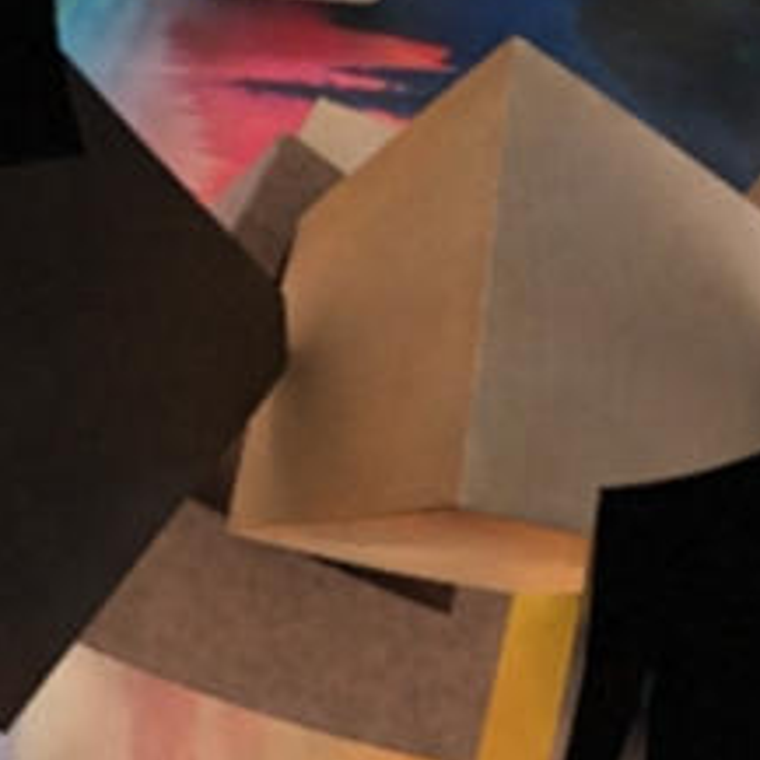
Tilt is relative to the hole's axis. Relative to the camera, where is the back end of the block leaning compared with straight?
Toward the camera
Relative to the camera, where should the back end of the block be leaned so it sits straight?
Away from the camera
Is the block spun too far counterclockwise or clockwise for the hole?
Counterclockwise
